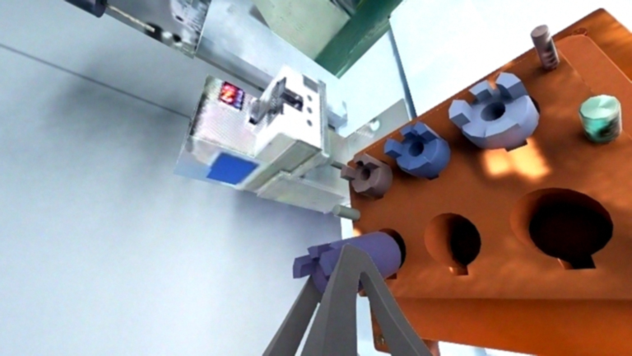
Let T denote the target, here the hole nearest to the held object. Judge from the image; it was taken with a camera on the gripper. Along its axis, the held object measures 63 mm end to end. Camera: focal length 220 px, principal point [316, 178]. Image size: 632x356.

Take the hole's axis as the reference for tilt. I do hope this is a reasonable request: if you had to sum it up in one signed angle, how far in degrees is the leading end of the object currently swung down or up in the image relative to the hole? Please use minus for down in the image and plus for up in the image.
+14°
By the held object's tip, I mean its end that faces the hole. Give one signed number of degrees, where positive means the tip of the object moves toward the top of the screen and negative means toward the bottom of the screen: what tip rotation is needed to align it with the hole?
-14
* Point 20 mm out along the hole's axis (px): [368, 250]
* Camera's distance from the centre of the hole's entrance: 16.7 cm
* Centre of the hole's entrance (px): [387, 252]
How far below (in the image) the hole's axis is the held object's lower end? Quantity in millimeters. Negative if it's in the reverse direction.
+0.6
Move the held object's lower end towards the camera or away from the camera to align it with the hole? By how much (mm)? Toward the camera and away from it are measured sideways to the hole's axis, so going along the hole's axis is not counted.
0.0 mm
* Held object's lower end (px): [380, 252]
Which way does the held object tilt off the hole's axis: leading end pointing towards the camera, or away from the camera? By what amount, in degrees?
Away, 7 degrees
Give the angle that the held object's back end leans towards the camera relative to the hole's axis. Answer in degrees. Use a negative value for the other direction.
+7
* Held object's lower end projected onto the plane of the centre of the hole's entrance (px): [387, 253]
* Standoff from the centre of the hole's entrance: 7.0 mm
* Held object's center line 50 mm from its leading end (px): [329, 271]
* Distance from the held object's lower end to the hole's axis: 0.6 mm
